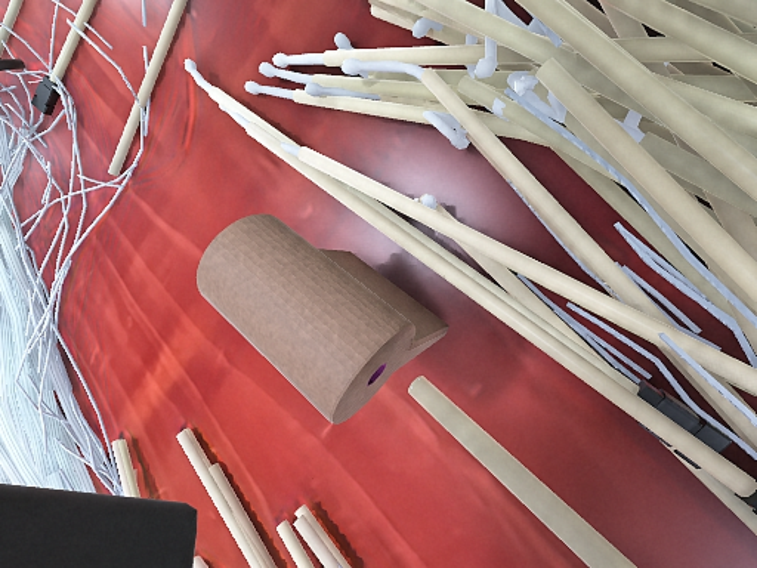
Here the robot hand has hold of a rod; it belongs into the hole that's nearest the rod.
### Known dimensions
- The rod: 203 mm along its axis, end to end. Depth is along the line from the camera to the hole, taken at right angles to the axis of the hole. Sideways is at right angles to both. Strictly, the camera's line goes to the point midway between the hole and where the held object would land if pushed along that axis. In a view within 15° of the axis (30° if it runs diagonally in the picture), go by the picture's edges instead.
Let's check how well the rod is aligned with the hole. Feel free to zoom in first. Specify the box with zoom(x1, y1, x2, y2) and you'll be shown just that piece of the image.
zoom(330, 290, 530, 490)
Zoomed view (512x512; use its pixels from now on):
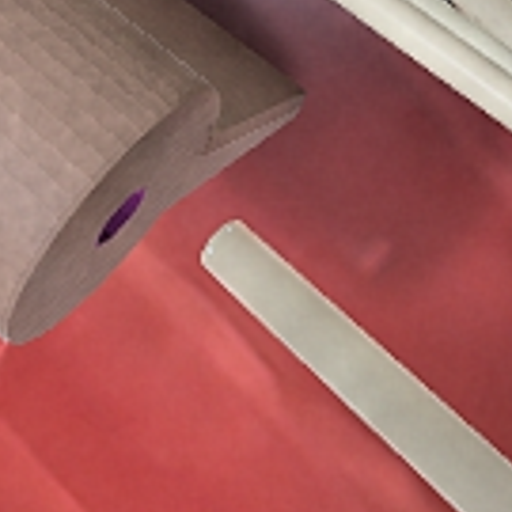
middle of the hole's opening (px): [120, 217]
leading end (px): [221, 242]
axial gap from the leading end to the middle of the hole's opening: 9 mm
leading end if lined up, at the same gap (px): [193, 281]
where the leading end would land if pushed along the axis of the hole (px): [147, 180]

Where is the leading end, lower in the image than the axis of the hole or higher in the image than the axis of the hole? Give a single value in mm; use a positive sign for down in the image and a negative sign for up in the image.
-4

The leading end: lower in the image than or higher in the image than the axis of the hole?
higher

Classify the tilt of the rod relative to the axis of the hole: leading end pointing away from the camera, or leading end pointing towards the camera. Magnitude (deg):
15 degrees away

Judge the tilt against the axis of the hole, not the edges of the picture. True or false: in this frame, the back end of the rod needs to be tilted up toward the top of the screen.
True

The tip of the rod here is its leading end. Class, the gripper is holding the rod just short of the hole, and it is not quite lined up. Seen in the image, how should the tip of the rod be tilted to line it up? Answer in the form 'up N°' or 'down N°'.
down 3°
